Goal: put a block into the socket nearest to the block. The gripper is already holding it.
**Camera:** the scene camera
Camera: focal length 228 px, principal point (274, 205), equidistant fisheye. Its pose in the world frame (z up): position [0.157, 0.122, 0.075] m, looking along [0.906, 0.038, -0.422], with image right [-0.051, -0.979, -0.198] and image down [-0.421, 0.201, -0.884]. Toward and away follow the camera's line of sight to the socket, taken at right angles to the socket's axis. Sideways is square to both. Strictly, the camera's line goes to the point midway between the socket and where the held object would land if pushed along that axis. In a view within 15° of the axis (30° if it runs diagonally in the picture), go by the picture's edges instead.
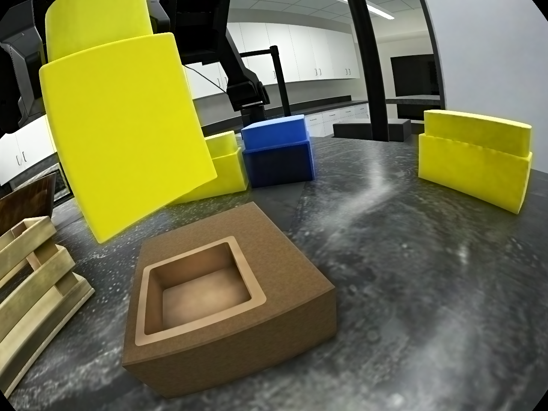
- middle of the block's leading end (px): (146, 200)
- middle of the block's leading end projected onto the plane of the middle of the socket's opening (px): (190, 290)
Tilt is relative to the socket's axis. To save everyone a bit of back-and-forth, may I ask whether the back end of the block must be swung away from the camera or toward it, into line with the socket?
Toward
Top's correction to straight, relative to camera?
3° toward the camera.
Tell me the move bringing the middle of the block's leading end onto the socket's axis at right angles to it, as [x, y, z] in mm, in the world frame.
[3.9, 0.9, 0.0]
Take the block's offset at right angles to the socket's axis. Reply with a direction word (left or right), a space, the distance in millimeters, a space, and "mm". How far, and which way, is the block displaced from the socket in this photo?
left 1.4 mm
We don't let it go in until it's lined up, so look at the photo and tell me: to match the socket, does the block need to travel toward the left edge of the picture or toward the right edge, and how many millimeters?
Toward the right edge, 1.4 mm
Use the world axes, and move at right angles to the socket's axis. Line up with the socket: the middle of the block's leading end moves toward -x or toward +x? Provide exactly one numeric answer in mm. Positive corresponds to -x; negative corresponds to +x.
-3.9
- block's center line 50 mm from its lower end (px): (95, 35)
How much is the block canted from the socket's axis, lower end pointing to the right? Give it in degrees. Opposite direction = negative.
2
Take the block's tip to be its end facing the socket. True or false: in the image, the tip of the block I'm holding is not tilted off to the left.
True
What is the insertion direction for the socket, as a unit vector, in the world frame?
[0.00, 0.00, -1.00]
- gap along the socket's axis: 33.6 mm
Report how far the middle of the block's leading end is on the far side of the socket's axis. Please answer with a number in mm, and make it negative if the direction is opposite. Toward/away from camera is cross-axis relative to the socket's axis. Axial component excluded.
-3.7
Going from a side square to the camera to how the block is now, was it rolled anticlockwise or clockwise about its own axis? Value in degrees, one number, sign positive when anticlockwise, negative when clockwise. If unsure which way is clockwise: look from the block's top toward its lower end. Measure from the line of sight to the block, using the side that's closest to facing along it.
9
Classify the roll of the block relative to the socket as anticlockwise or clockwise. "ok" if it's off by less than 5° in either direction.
anticlockwise
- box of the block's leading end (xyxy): [96, 175, 220, 245]
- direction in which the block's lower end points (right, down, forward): [0.26, 0.88, 0.40]
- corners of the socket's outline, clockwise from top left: (149, 269), (227, 241), (253, 298), (144, 336)
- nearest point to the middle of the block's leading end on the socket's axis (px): (149, 195)
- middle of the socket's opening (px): (190, 282)
